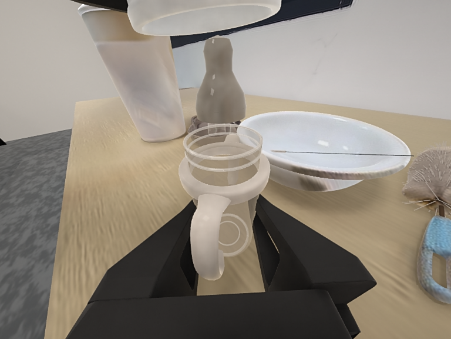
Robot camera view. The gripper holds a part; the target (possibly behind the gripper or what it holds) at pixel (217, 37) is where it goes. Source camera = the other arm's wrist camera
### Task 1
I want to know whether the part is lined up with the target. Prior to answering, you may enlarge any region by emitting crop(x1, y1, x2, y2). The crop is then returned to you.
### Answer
crop(50, 0, 300, 250)
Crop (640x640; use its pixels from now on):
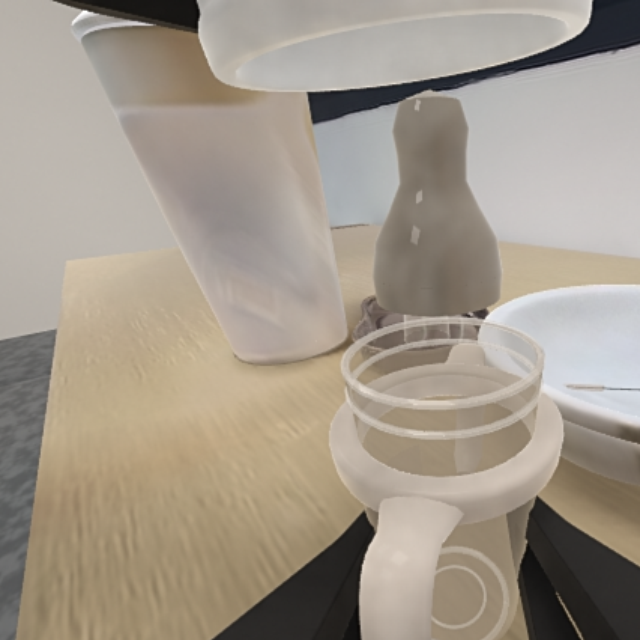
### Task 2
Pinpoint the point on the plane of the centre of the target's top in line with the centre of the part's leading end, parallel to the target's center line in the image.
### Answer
[405, 98]
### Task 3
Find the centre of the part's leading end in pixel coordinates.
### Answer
[402, 63]
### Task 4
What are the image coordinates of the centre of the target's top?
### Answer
[429, 96]
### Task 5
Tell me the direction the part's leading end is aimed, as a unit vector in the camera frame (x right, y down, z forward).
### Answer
[0.11, 0.75, 0.66]
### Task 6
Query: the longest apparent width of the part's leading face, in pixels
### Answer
379 px
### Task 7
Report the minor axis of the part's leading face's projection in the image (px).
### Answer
64 px
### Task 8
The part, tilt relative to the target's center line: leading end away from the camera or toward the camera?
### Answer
Away
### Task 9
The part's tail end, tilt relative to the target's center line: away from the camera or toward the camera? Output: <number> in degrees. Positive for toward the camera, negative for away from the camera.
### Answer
+4.0
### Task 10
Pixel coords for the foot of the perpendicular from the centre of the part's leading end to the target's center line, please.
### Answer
[427, 61]
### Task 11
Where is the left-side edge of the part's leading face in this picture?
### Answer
[231, 89]
